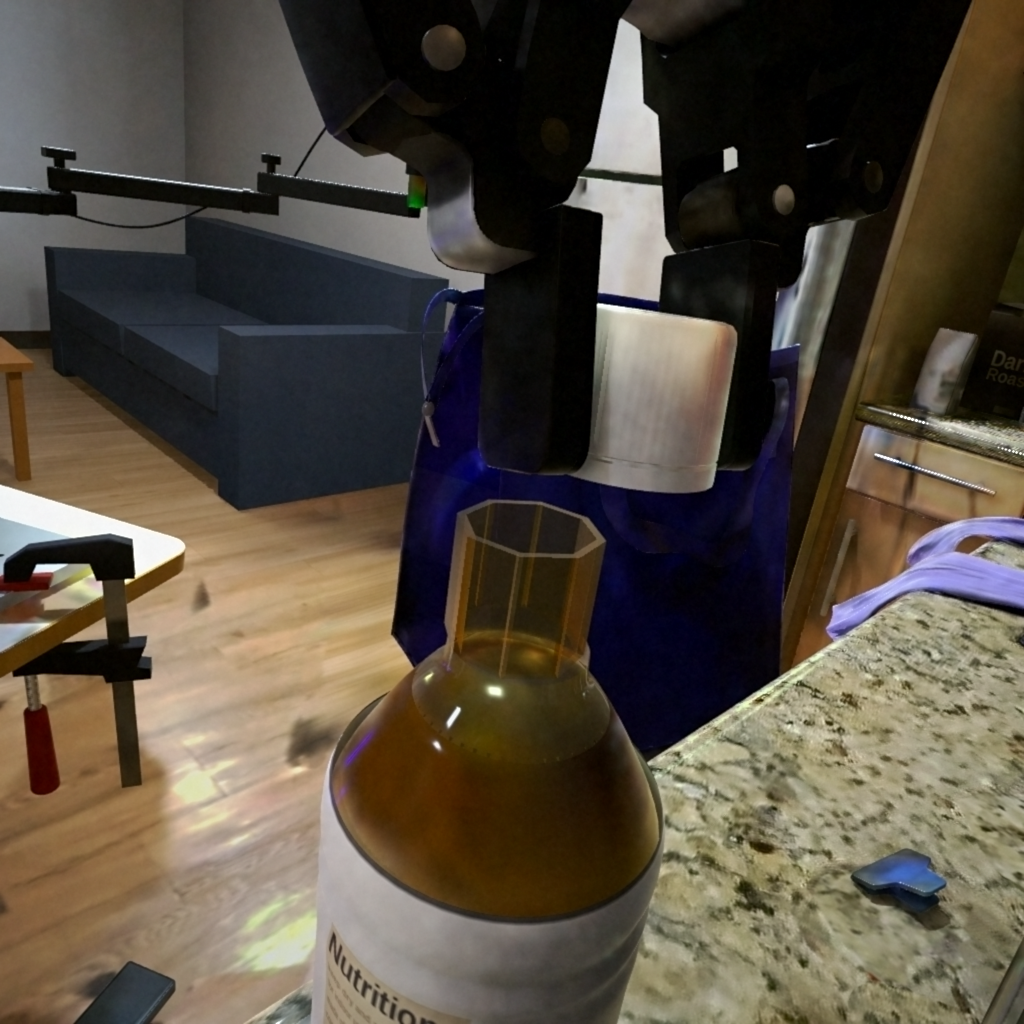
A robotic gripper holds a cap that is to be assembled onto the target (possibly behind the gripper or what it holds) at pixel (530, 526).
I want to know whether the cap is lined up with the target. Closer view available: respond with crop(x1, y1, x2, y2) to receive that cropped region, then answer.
crop(330, 90, 900, 660)
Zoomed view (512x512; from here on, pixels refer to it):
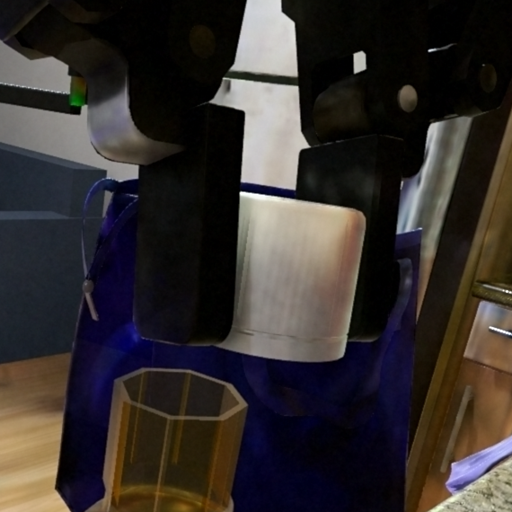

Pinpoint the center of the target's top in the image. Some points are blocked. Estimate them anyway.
(180, 392)

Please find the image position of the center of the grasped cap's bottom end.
(260, 338)

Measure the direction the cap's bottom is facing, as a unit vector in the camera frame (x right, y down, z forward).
[-0.14, 0.95, 0.28]

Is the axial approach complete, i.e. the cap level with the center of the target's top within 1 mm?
No

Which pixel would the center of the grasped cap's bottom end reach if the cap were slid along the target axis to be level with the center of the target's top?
(249, 396)

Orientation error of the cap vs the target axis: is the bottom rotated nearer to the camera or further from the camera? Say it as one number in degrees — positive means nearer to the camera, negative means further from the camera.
5

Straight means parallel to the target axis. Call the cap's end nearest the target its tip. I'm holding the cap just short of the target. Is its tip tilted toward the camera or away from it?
Toward the camera.

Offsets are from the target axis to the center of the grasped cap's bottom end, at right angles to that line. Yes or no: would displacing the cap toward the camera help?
Yes

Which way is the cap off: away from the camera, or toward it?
away
